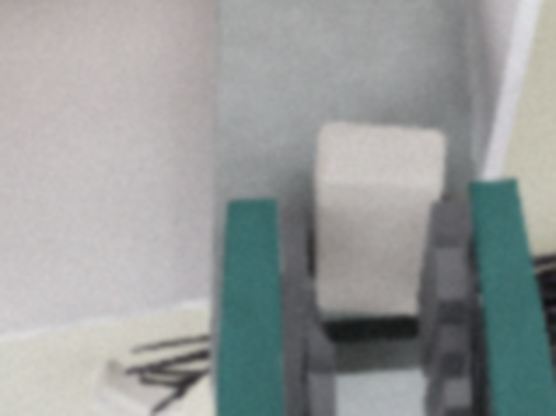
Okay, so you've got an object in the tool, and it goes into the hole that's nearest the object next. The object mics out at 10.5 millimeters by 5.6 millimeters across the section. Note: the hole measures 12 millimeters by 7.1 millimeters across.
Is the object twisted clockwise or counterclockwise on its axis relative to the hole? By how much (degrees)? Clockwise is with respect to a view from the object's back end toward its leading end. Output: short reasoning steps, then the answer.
Across its leading end, its midline runs from [319, 284] to [424, 290]
Matched to the hole, that would run from [319, 290] to [424, 284]
So it's rolled about 7° clockwise
Final answer: clockwise, 7 deg
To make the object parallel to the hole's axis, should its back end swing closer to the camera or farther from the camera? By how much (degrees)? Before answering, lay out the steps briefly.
Leading end at [371, 287]
30 mm back along its center line: [381, 164]
If it were straight, that would be at [374, 169]
The difference has a component of 4.4 px farther from the camera
At about 11.28 px/mm, that's 4.4 / 11.28 = 0.4 mm
Its back end leans asin(0.4 / 30) = 1° that way, so its leading end points closer to the camera
Final answer: closer, 1 deg
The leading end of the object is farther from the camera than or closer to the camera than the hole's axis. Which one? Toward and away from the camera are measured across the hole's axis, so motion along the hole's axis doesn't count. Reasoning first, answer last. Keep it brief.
Leading end at [371, 287], hole at [370, 305]
Gap along the axis ≈ 0.7 mm
Pushed straight in, it lands at [371, 289]
Its miss has a component of 15.5 px farther from the camera
Scale that way ≈ 9.86 px/mm
Offset = 15.5 / 9.86 = 1.6 mm
Final answer: farther
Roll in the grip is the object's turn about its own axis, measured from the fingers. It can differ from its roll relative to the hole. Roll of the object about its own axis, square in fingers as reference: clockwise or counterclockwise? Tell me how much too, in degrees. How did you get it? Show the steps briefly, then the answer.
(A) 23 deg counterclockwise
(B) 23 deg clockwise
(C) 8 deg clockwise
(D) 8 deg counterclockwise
Across its leading end, its midline runs from [319, 284] to [424, 290]
Square in the fingers, that would run from [319, 291] to [424, 283]
So it's rolled about 8° clockwise
Final answer: C
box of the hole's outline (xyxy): [310, 267, 432, 344]
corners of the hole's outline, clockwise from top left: [310, 274], [428, 267], [432, 336], [311, 344]
